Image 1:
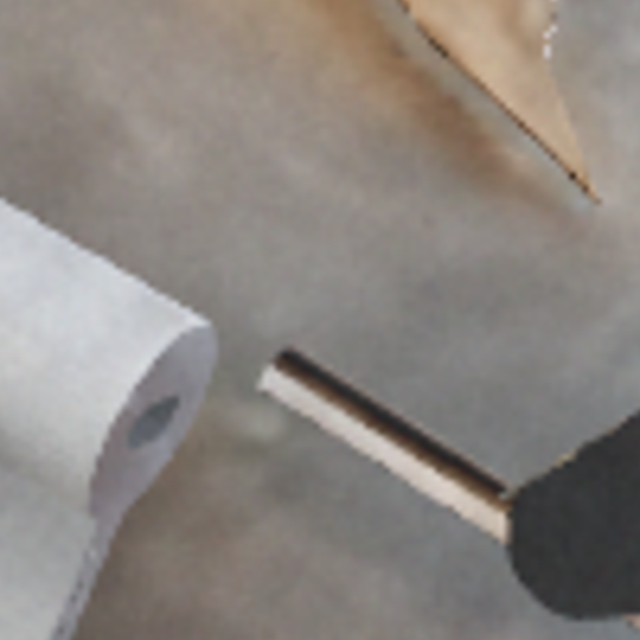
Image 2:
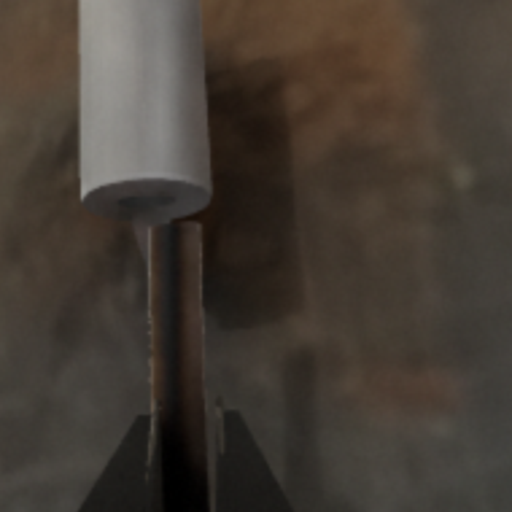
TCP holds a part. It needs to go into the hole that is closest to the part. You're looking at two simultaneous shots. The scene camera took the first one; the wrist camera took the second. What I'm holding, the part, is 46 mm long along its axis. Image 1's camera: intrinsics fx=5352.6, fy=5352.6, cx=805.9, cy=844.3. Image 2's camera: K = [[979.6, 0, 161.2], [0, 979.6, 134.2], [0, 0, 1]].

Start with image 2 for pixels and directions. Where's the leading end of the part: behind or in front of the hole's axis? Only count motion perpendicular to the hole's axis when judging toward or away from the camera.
in front

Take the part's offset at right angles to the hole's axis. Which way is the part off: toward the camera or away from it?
Toward the camera, 5.6 mm.

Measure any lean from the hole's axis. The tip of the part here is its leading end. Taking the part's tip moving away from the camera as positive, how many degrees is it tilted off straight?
-2°

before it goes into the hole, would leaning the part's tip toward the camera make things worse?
yes
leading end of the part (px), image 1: (274, 364)
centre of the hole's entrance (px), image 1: (152, 423)
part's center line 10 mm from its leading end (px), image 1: (426, 459)
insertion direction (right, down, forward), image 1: [-0.85, -0.50, 0.16]
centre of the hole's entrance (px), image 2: (146, 201)
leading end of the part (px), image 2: (174, 224)
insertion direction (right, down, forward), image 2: [-0.04, -0.92, 0.39]
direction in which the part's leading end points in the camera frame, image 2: [-0.03, -0.93, 0.37]
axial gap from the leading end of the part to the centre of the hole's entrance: 4.3 mm
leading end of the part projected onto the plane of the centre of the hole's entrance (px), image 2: (172, 179)
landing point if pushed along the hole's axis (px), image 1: (209, 326)
